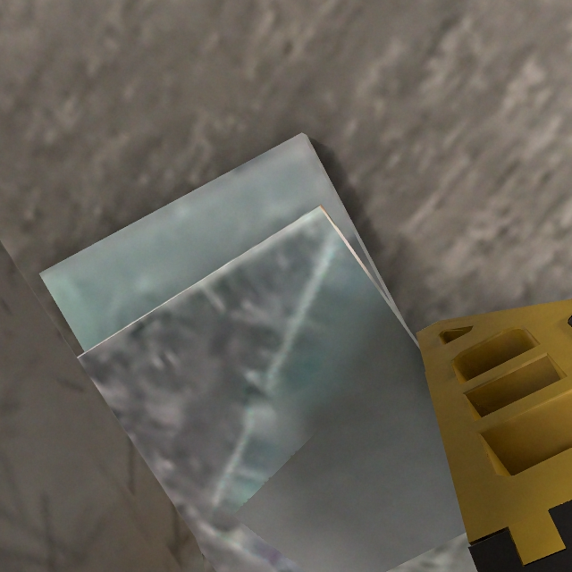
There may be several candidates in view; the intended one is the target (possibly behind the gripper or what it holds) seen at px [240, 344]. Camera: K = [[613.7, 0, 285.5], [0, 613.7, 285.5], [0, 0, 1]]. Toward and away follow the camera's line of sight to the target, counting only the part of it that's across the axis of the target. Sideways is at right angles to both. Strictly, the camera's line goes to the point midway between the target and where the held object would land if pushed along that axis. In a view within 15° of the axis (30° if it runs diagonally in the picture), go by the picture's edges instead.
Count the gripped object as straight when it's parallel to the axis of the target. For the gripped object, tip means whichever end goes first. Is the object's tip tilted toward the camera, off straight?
Yes.

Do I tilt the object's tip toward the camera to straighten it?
No.

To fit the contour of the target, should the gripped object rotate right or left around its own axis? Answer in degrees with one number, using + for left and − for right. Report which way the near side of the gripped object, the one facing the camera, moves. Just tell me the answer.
-4

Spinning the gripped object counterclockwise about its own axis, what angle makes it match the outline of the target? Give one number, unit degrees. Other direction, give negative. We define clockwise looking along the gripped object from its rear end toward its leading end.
-4

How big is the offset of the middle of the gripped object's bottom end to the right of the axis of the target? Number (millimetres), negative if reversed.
17.9

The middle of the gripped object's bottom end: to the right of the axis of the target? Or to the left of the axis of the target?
Right

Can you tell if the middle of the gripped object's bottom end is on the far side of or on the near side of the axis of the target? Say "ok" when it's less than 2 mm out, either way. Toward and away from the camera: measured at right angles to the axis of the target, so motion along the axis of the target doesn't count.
Far side

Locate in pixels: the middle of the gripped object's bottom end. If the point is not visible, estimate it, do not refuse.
(296, 435)

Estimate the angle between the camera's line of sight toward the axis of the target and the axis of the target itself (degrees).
19°

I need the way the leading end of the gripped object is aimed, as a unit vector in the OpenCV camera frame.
[0.14, -0.31, 0.94]

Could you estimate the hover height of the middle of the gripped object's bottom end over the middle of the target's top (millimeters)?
13.1 mm

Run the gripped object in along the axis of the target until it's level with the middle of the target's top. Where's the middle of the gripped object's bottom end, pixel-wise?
(301, 410)

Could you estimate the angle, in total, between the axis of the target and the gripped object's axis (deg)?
8°
